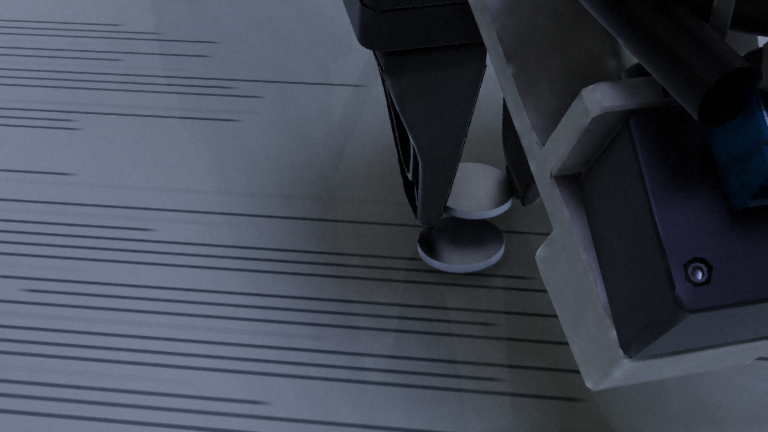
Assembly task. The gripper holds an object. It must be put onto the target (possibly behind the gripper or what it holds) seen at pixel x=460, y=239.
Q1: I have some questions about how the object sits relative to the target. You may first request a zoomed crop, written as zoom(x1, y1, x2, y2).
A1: zoom(360, 130, 580, 350)
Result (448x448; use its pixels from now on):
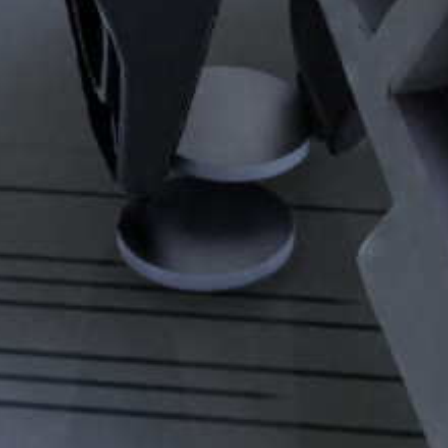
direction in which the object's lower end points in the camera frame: [-0.02, 0.80, 0.60]
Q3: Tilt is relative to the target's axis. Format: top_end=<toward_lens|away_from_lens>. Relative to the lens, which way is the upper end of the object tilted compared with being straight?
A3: top_end=toward_lens
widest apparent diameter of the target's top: 178 px
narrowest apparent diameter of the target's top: 103 px
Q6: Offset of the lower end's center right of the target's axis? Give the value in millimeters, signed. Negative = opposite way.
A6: 2
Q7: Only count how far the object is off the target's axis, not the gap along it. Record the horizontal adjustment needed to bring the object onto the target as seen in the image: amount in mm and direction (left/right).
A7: 2 mm left
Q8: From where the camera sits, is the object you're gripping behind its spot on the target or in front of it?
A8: Behind
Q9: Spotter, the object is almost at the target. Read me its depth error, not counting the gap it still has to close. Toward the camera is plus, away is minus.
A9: -12 mm
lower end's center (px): (226, 137)
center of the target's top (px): (205, 222)
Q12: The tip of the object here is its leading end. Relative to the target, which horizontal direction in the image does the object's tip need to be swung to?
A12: Right
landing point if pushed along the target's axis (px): (226, 163)
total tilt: 5 deg
